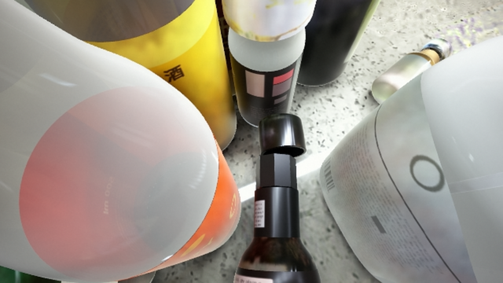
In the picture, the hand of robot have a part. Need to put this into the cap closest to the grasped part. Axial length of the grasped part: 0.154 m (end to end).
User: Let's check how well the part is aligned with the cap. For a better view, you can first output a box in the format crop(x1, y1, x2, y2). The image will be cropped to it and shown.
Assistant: crop(150, 63, 370, 283)
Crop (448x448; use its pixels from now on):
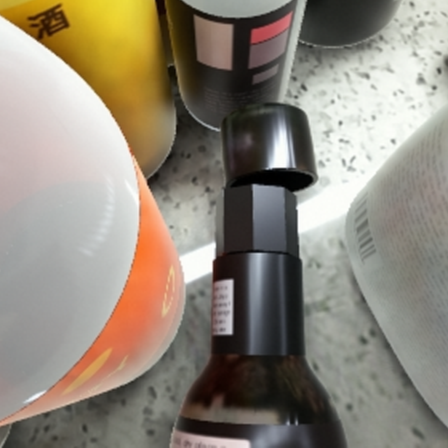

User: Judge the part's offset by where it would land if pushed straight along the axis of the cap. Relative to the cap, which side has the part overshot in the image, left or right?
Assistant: Left

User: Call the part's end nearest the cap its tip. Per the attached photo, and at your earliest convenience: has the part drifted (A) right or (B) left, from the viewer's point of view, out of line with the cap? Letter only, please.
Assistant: B

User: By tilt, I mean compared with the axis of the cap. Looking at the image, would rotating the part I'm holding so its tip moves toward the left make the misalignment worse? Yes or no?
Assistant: No

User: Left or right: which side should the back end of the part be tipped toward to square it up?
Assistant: Right

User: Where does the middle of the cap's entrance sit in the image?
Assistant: (271, 183)

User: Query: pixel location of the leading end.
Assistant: (255, 196)

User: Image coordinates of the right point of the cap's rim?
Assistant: (313, 179)

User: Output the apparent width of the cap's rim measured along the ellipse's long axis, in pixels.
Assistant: 84 px

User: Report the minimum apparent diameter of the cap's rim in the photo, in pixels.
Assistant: 23 px

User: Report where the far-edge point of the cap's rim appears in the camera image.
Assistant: (272, 194)

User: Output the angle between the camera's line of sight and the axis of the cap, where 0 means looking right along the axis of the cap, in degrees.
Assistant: 74°

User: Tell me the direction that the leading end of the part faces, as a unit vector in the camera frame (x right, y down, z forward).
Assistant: [0.02, -0.93, 0.35]

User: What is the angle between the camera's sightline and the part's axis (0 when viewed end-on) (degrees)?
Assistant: 73°

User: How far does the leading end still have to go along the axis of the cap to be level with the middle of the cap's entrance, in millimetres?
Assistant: 4.7 mm

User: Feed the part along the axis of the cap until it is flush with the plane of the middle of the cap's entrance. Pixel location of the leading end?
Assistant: (254, 184)

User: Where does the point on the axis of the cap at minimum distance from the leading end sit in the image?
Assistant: (272, 196)
